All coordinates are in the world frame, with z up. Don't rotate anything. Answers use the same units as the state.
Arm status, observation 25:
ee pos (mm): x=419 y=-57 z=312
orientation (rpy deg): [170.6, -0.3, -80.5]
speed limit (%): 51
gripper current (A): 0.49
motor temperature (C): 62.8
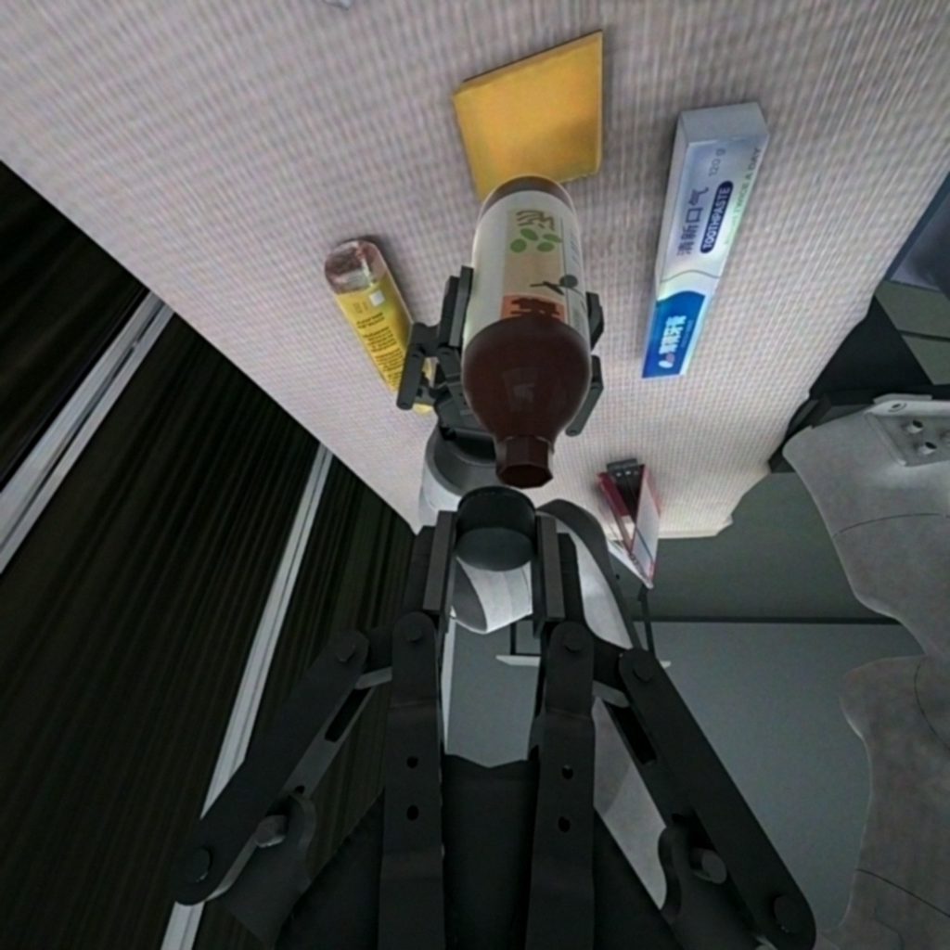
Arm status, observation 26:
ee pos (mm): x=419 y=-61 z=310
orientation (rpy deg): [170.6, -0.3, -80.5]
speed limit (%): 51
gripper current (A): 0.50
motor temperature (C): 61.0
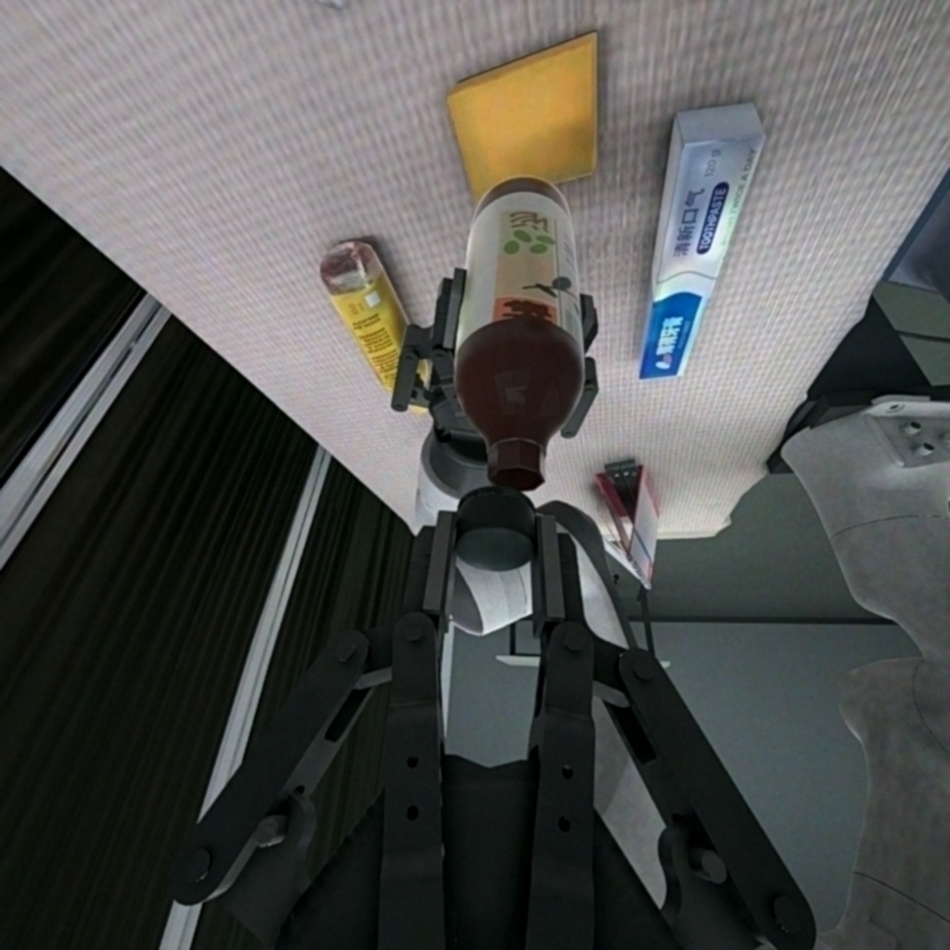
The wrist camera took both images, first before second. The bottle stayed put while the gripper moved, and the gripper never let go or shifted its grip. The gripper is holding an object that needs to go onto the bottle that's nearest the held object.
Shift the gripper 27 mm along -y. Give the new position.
x=419 y=-88 z=310

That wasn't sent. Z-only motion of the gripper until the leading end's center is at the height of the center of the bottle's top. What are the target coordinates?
x=419 y=-61 z=293

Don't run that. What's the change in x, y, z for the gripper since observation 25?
x=0 y=-4 z=-2
